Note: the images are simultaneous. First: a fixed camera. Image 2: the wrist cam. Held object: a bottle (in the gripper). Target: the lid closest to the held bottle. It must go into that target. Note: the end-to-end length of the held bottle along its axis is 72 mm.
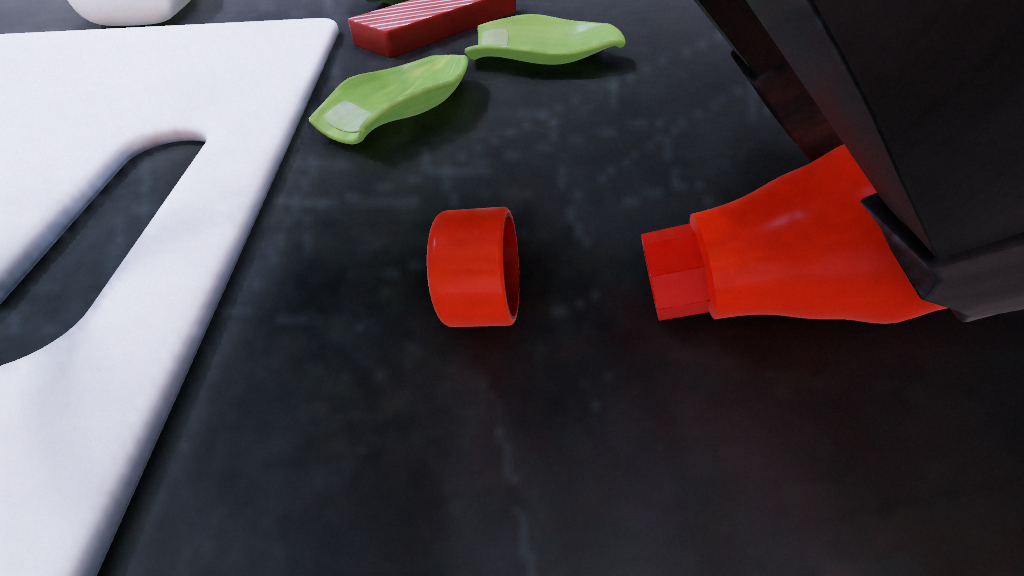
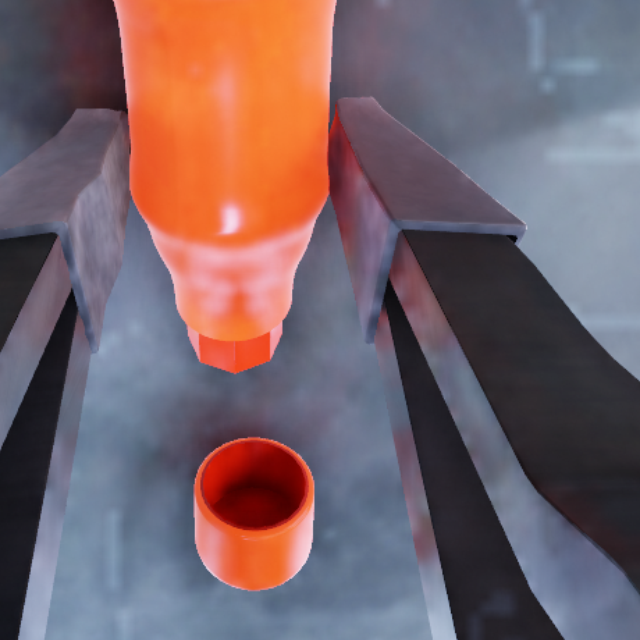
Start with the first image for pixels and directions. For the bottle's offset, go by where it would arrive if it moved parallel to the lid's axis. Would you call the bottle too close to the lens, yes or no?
No

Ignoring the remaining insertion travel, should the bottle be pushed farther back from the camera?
No.

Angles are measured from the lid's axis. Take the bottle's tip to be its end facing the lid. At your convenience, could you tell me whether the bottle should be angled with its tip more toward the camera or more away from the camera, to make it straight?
Toward

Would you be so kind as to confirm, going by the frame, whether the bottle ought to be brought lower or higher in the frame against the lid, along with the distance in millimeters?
Higher, 3.0 mm

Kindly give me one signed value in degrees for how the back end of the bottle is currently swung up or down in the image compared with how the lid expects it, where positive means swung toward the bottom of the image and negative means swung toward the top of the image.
-10°

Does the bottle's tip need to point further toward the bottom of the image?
No
